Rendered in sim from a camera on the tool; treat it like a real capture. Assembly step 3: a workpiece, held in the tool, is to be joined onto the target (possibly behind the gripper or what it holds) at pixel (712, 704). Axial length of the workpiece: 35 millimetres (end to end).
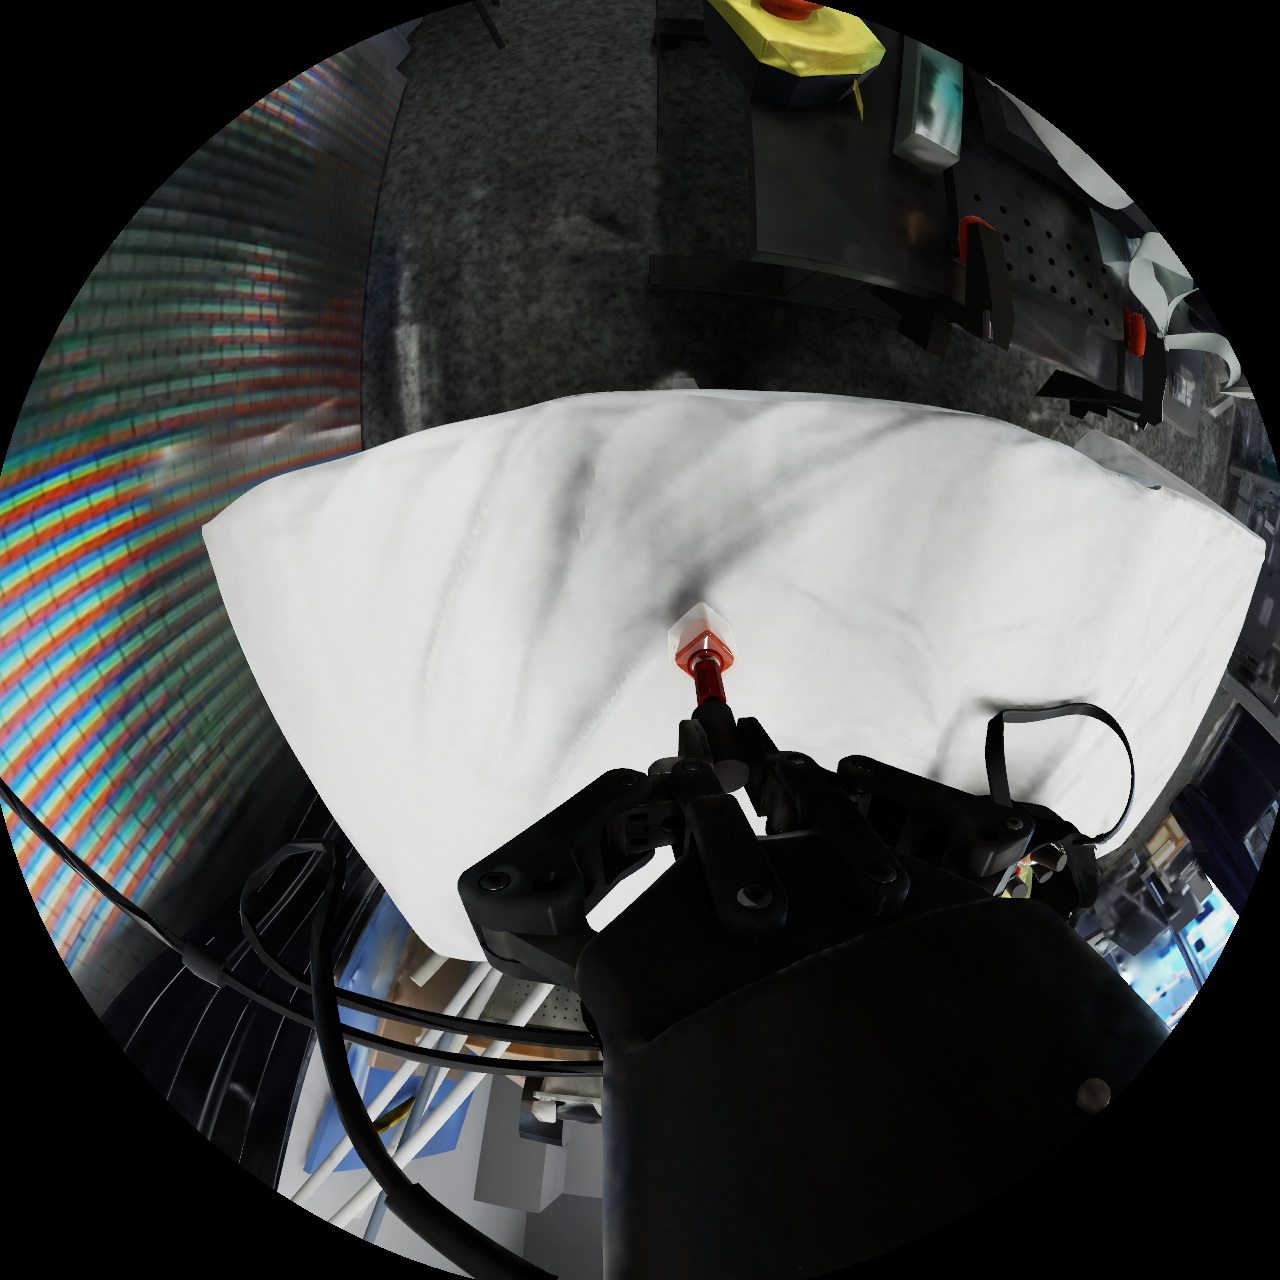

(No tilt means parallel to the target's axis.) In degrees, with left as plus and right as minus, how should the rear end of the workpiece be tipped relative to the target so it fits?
+3.3°
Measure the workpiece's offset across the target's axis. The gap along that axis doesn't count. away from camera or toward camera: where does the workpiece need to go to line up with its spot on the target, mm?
away from camera, 5.3 mm
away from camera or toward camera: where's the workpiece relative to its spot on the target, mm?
toward camera, 5.3 mm
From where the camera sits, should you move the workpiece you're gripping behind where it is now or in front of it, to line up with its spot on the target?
Behind
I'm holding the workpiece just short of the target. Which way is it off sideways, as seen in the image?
Left.
